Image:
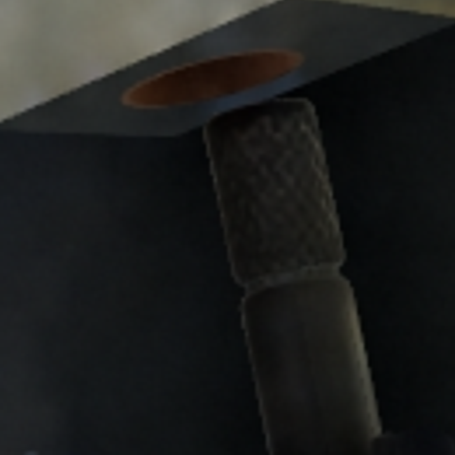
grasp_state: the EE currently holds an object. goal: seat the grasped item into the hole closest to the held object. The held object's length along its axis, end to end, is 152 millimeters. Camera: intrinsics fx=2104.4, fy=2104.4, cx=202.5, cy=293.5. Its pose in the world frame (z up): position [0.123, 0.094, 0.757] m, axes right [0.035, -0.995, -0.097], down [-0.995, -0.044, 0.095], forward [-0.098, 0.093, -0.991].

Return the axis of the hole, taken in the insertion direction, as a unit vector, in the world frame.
[0.94, 0.28, -0.20]

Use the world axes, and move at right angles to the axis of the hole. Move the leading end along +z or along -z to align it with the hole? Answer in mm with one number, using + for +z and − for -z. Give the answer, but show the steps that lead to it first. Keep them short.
Move right ≈ -2.9 mm, along [0.27, -0.96, -0.08]
Move to the far side ≈ -8.3 mm, along [-0.21, 0.02, -0.98]
z: -2.9 × -0.08 + -8.3 × -0.98 = 8.4 mm
=> 8.4

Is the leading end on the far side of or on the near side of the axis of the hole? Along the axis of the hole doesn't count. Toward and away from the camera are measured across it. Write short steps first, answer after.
Leading end at (256, 108), hole at (212, 79)
Gap along the axis ≈ 1.3 mm
Pushed straight in, it lands at (253, 93)
Its miss has a component of 23.2 px to the far side
Scale that way ≈ 2.8 px/mm
Offset = 23.2 / 2.8 = 8.3 mm
=> far side

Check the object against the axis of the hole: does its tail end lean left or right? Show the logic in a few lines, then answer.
Leading end at (256, 108)
20 mm back along its center line: (306, 350)
If it were straight, that would be at (313, 347)
The difference has a component of 8.0 px left
At about 12.46 px/mm, that's 8.0 / 12.46 = 0.6 mm
Its tail end leans asin(0.6 / 20) = 2° that way, so its leading end points right
=> left

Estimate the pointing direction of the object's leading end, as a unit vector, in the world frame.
[0.96, 0.25, -0.14]

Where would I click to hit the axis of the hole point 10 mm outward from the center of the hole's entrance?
(241, 203)

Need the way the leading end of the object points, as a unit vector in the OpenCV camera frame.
[-0.20, -0.98, 0.07]
